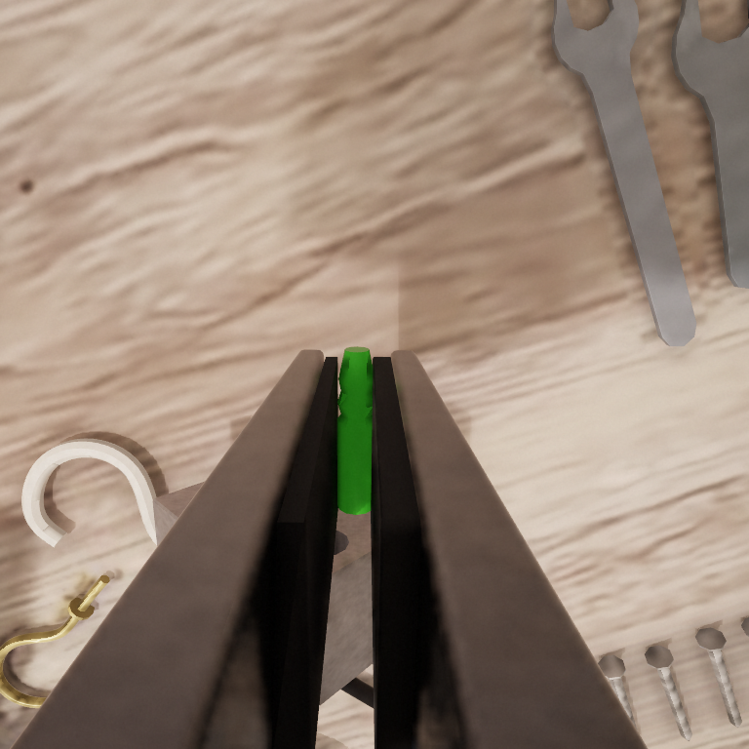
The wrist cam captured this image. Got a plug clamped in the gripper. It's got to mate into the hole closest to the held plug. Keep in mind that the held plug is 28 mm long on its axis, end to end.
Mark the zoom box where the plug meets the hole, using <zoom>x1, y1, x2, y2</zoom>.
<zoom>130, 310, 520, 700</zoom>
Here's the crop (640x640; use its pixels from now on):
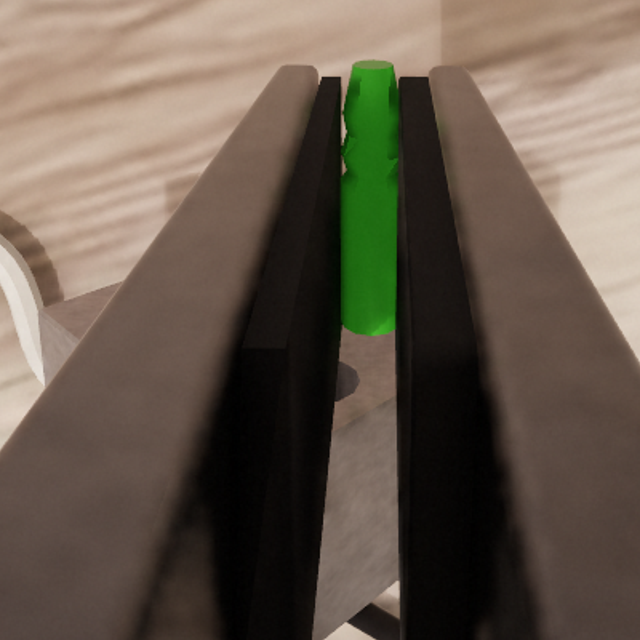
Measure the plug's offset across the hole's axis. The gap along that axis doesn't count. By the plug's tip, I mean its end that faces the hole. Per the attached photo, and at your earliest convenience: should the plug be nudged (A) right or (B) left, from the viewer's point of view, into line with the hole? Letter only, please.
B
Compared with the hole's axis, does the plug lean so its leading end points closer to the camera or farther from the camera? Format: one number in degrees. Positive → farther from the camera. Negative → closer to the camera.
+1
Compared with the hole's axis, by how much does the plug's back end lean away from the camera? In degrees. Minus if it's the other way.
-1
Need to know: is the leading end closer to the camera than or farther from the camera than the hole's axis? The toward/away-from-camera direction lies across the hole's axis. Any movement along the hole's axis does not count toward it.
closer
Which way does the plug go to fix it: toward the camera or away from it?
Away from the camera, 6 mm.
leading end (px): (371, 319)
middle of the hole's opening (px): (320, 380)
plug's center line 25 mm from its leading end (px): (372, 94)
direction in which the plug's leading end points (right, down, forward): [-0.01, 0.96, 0.28]
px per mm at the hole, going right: 8.6
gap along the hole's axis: 12 mm
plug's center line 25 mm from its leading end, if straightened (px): (374, 92)
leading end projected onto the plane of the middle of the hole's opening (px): (370, 413)
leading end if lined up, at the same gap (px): (319, 291)
